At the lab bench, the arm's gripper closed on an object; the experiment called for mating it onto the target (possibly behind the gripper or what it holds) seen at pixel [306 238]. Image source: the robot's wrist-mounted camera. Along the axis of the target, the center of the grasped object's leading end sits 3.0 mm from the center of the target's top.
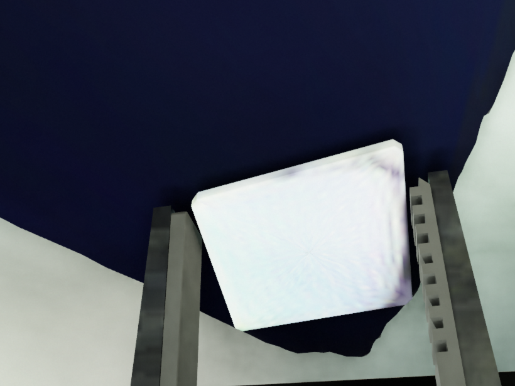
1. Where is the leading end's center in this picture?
[310, 239]
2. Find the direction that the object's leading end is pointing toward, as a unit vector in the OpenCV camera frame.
[-0.01, -0.61, 0.80]
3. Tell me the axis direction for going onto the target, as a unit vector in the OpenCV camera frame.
[0.00, -0.60, 0.80]
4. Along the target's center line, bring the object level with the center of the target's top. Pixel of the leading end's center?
[309, 230]
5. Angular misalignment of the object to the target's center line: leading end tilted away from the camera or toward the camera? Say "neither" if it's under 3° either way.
neither
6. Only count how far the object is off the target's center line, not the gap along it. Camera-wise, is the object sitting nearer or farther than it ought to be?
nearer
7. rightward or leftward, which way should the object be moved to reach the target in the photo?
leftward
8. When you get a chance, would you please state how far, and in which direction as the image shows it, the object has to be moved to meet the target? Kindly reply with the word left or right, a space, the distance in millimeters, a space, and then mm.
left 0.9 mm
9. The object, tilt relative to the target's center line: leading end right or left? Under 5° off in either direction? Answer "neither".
neither
